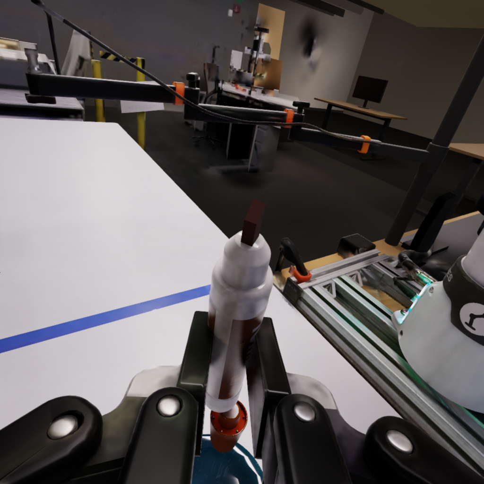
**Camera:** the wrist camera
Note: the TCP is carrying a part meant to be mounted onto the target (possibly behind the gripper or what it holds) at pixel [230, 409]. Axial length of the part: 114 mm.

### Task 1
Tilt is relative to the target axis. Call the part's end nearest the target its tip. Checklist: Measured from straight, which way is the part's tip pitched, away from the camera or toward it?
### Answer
The tip is pitched 12° away from the camera.
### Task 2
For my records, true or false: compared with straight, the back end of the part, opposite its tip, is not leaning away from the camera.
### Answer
True
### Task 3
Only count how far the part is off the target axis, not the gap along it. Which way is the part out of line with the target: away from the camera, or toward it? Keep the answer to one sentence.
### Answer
It is out of line away from the camera.
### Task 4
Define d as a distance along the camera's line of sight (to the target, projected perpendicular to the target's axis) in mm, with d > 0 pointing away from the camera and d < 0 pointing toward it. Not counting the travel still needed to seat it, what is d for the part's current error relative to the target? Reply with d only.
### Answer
2.9
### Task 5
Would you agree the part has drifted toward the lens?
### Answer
No
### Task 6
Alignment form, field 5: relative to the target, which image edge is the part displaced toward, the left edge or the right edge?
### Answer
Left edge
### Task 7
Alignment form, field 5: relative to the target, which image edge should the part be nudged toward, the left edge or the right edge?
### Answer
Right edge
